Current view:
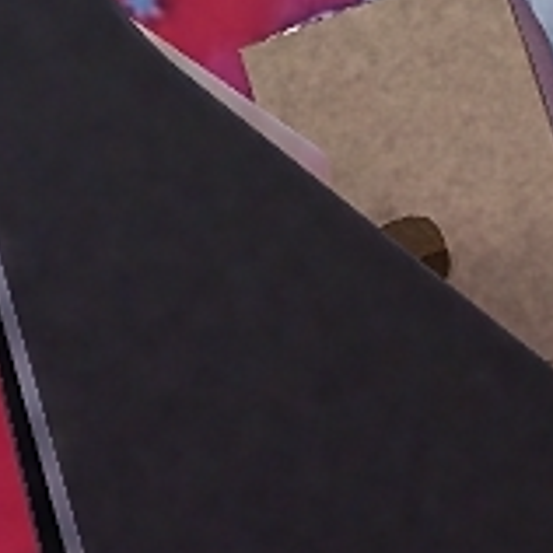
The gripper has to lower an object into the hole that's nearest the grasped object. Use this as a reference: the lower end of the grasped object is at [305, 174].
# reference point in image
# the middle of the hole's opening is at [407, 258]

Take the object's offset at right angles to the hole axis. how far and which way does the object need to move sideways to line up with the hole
3 mm right

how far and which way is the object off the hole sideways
3 mm left

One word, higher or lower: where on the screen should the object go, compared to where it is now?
lower

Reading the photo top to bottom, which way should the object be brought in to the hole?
Toward the bottom

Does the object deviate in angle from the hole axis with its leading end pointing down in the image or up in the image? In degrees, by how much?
Unclear from this view: probably between 26.0° up and 28.0° down. I'd look again from closer, or from another side.

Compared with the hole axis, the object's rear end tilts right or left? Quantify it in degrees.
Hard to tell from this view: somewhere between 23.0° left and 31.0° right. A closer look or another angle would help.

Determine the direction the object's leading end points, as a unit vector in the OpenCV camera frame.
[0.35, 0.21, 0.91]

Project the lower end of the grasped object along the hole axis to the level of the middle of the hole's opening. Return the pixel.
[373, 232]

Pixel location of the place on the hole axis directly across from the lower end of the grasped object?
[342, 201]

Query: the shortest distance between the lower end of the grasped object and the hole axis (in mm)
4
